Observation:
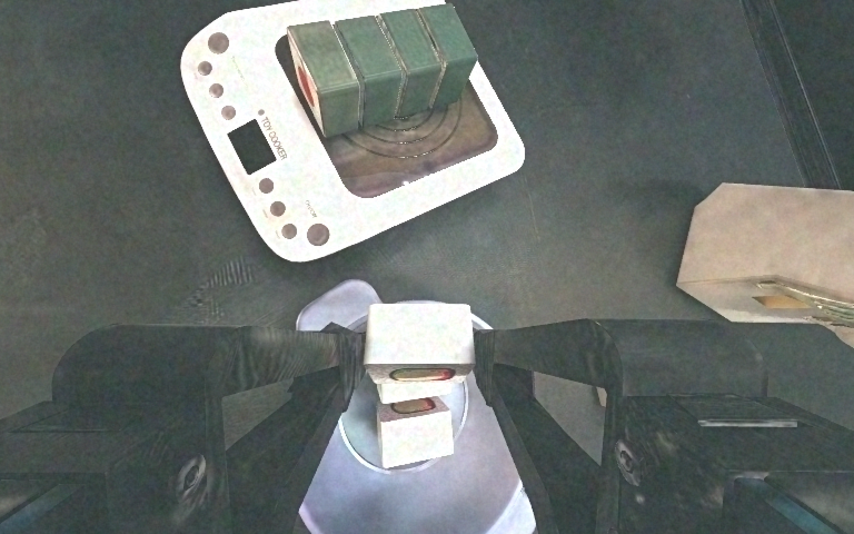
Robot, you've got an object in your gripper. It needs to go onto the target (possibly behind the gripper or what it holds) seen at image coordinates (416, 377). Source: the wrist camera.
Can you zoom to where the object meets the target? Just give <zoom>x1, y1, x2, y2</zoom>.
<zoom>330, 304, 560, 534</zoom>
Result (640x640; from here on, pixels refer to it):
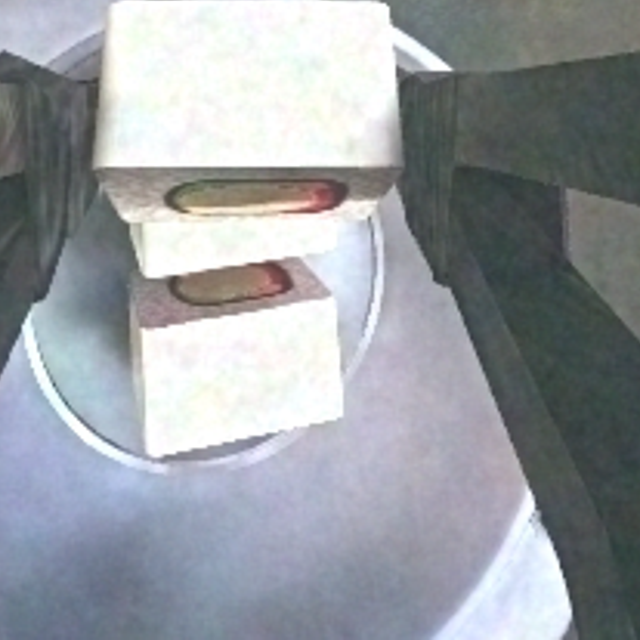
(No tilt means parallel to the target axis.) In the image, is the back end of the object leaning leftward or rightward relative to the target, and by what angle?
Leftward, 11°
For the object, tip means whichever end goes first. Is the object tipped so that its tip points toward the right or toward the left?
Its tip points toward the right.
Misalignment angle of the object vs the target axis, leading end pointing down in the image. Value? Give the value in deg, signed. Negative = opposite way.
22
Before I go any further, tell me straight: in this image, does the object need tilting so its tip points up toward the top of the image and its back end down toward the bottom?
Yes
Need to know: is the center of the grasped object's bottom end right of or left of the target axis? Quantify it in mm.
1 mm left
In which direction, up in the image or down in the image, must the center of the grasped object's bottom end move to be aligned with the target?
Up
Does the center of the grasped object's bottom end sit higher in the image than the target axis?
No
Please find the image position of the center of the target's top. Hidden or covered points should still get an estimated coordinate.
[239, 205]
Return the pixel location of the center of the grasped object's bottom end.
[245, 233]
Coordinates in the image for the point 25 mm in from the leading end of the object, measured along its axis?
[249, 206]
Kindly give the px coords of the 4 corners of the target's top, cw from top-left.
[140, 158], [324, 134], [335, 250], [147, 281]
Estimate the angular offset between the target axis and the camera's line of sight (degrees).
17
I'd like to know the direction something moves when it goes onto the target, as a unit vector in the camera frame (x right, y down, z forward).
[-0.25, 0.16, 0.96]
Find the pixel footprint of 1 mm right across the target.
5.2
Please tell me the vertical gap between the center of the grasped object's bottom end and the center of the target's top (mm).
11
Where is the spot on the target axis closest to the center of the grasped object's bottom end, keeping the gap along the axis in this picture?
[253, 219]
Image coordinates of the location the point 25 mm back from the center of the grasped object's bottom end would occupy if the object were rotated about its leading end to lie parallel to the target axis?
[284, 276]
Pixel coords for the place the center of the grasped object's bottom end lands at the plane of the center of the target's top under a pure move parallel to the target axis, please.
[232, 218]
